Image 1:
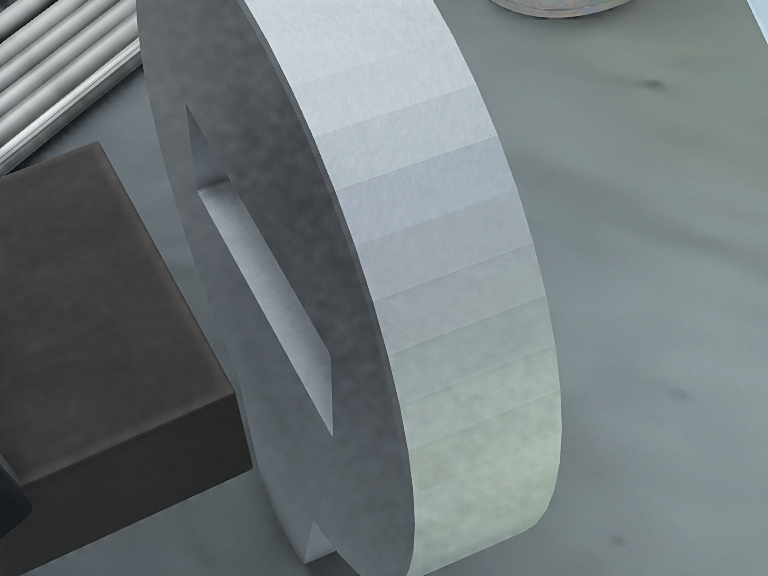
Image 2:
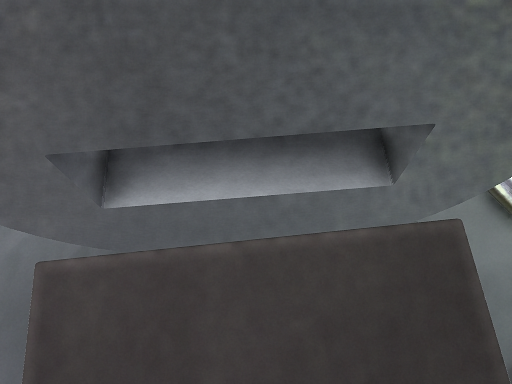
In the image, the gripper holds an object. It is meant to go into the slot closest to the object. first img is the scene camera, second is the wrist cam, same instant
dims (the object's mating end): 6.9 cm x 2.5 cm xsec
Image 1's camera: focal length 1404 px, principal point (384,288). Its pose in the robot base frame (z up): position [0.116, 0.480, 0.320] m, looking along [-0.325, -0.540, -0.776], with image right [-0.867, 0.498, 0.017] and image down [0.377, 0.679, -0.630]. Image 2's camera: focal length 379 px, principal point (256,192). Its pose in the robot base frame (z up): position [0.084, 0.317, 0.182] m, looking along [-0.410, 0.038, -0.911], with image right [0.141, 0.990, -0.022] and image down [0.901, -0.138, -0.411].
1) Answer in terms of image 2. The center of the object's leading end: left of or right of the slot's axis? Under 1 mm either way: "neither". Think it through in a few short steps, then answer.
Leading end at (251,254), slot at (244,172)
Gap along the axis ≈ 17.1 mm
Pushed straight in, it lands at (245,174)
Its miss has a component of 1.4 px right
Scale that way ≈ 4.81 px/mm
Offset = 1.4 / 4.81 = 0.3 mm
Final answer: neither
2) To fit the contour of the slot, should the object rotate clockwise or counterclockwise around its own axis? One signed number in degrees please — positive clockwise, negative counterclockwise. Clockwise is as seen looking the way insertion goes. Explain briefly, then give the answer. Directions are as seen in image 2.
Across its leading end, its midline runs from (71,272) to (432,235)
Matched to the slot, that would run from (70,272) to (431,236)
So it's rolled about 1° counterclockwise
Final answer: +1
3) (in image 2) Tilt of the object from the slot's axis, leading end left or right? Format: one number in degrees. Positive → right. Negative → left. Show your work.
Leading end at (251,254)
20 mm back along its center line: (262,369)
If it were straight, that would be at (259,369)
The difference has a component of 2.6 px right
At about 5.87 px/mm, that's 2.6 / 5.87 = 0.4 mm
Its rear end leans asin(0.4 / 20) = 1° that way, so its leading end points left
Final answer: -1
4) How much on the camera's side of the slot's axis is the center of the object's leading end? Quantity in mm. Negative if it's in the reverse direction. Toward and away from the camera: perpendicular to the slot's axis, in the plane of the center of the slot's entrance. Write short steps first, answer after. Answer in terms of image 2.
Image 2: leading end at (251,254), slot at (244,172)
Image 1: leading end at (173,297), slot at (256,264)
Let g be the gap along the axis, d the offset away from image 2's camera, and s the offset to the right in image 2
s ≈ 0.3 mm
In image 2 it looks 15.6 mm out along the axis: 0.89 g + 0.46 d = 15.6
In image 1 it looks 0.7 mm across the axis (down is positive): 0.61 d + 0.79 s = 0.7
Solving: g = 17.1 mm, d = 0.8 mm
Final answer: -0.8
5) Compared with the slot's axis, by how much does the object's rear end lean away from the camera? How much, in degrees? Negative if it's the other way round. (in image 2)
+4
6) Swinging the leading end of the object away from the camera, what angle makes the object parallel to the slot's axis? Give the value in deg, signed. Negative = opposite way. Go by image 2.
+4
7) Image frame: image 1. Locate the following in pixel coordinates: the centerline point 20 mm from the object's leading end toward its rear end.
(73,339)
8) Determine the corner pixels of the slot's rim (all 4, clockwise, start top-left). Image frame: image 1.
(185,102), (330,355), (333,438), (197,191)
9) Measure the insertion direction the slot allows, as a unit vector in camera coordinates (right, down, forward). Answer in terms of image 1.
[0.90, -0.33, 0.29]
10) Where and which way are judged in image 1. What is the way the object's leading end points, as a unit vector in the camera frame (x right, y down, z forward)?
[0.89, -0.39, 0.25]
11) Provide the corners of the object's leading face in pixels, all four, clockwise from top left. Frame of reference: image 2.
(32,261), (463,216), (410,249), (100,280)
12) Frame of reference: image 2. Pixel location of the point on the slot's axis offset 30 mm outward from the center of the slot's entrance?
(254,324)
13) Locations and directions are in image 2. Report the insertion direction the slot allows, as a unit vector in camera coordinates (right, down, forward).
[-0.07, -0.91, 0.41]
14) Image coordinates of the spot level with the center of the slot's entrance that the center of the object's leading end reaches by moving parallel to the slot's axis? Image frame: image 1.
(257,268)
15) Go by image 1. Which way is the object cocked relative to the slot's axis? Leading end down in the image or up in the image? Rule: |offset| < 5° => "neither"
neither
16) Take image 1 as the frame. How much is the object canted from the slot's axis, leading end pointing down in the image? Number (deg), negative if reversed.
-3
